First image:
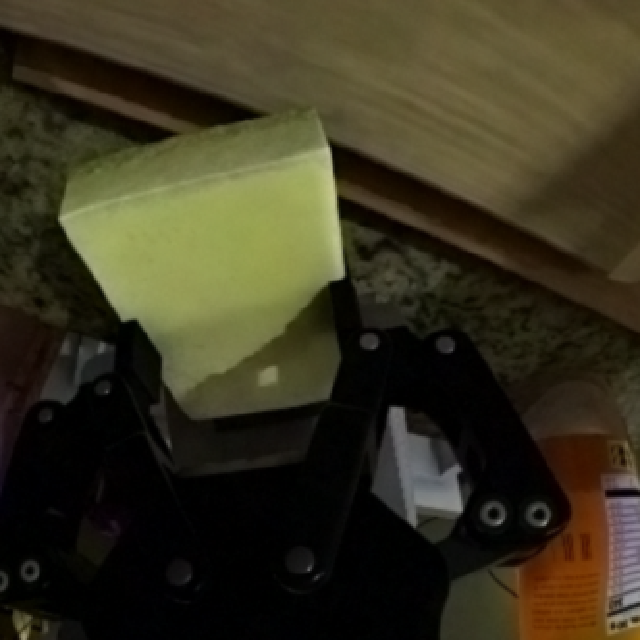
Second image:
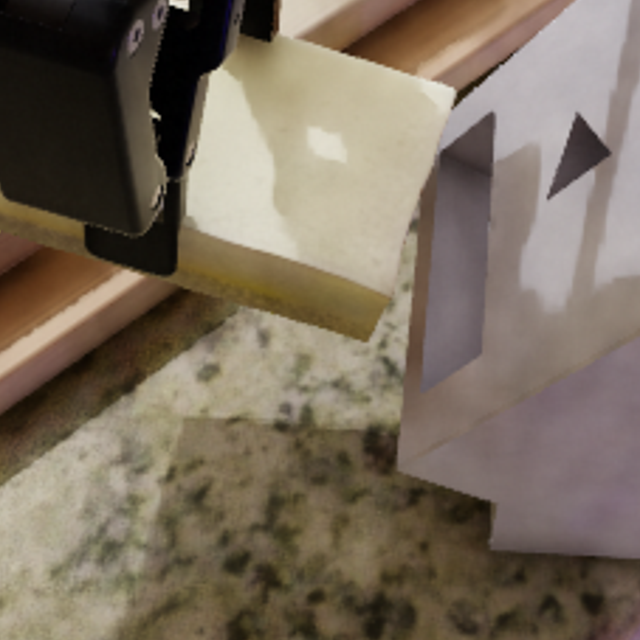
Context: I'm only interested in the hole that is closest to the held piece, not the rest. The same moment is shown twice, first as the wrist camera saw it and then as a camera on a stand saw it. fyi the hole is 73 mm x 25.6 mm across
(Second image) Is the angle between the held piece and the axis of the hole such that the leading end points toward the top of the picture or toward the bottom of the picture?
Up
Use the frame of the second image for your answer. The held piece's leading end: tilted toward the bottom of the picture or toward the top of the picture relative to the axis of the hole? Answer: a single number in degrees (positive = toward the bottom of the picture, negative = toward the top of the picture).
-6
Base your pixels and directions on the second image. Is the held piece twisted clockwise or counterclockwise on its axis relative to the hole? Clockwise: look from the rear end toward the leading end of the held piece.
Counterclockwise
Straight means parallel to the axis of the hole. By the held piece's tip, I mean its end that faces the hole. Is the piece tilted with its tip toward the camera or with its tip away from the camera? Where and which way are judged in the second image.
It's tilted 24° with its tip toward the camera.
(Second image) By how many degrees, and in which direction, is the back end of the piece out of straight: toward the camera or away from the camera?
24°, away from the camera
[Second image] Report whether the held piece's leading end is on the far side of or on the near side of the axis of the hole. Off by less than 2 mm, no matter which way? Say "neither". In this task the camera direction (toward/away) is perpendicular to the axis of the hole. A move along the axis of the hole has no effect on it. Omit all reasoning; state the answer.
Far side
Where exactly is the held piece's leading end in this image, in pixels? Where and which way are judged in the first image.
[273, 386]
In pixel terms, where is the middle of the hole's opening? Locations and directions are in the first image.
[269, 395]
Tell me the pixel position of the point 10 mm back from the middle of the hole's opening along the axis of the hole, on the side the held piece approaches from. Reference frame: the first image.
[261, 394]
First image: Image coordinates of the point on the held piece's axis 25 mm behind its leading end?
[259, 354]
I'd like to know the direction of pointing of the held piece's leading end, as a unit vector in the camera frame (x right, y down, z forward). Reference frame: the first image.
[0.16, 0.64, 0.76]
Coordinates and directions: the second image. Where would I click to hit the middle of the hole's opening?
[459, 243]
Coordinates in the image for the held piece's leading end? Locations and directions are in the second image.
[419, 210]
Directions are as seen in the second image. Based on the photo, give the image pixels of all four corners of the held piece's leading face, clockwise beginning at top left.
[459, 86], [394, 292], [375, 349], [440, 145]
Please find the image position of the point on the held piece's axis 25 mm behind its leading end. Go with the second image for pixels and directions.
[321, 180]
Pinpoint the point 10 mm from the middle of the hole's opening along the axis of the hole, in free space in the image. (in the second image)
[425, 228]
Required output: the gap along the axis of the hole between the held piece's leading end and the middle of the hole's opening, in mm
11
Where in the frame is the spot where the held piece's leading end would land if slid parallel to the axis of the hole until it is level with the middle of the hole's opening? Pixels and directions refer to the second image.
[456, 227]
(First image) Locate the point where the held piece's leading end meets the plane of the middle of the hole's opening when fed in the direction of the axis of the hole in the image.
[281, 388]
